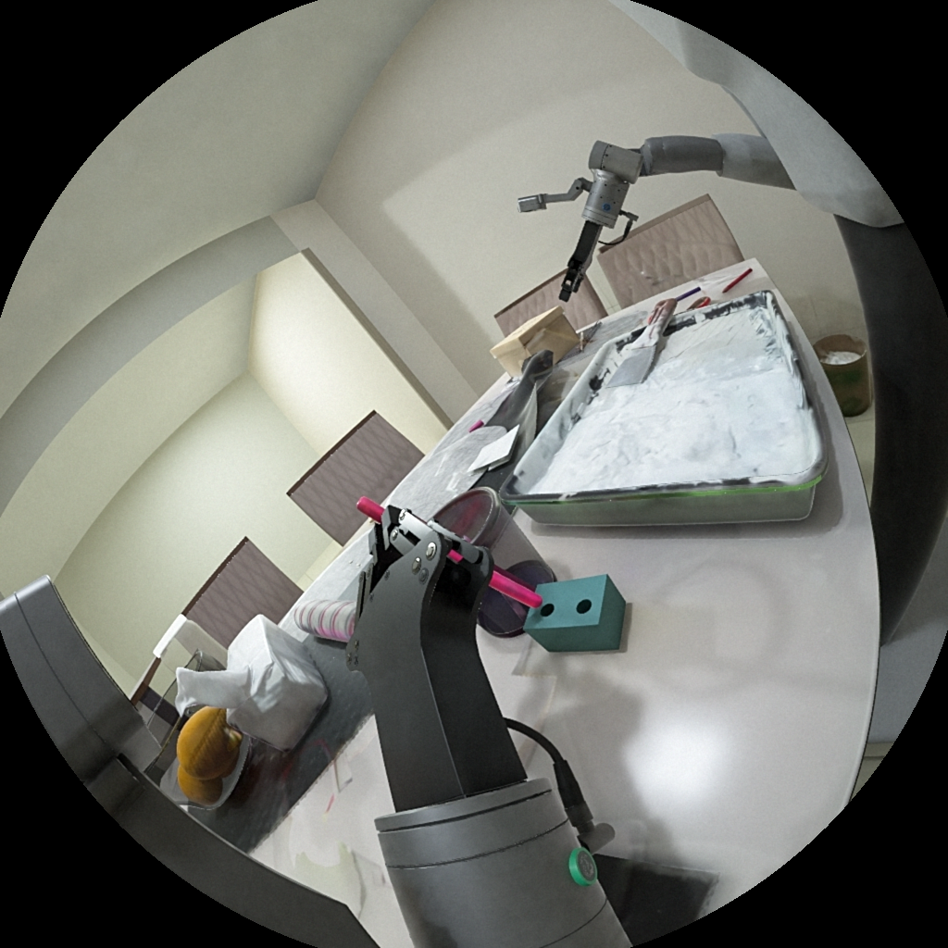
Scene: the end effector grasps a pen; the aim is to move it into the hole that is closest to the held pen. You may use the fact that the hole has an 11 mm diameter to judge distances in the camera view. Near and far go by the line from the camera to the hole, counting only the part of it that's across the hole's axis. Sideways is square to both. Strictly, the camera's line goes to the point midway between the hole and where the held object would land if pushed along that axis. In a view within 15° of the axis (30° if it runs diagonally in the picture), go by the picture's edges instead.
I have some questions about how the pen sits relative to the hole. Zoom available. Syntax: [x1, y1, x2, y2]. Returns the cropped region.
[490, 560, 590, 660]
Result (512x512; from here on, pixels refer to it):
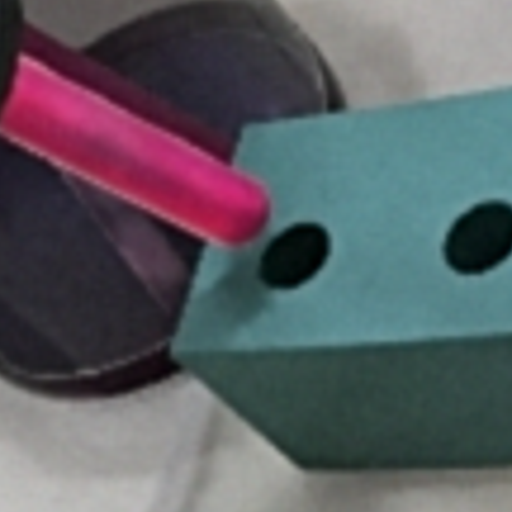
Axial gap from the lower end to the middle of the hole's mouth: 7 mm
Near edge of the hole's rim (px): [314, 277]
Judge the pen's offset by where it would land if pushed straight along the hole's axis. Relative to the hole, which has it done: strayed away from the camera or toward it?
away
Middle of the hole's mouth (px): [294, 256]
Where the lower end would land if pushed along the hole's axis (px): [280, 248]
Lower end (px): [252, 219]
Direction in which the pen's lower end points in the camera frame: [0.82, 0.53, 0.23]
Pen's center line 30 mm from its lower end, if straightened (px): [129, 89]
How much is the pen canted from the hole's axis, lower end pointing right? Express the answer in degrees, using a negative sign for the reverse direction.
16
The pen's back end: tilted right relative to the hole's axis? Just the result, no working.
No
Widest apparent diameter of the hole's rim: 83 px
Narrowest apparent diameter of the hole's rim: 57 px
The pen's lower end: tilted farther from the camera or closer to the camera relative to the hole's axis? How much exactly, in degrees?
Closer, 8 degrees
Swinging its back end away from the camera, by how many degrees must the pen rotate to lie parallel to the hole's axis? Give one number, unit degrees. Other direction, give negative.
-8
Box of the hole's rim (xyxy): [258, 221, 331, 291]
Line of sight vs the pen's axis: 57 degrees
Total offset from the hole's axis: 3 mm
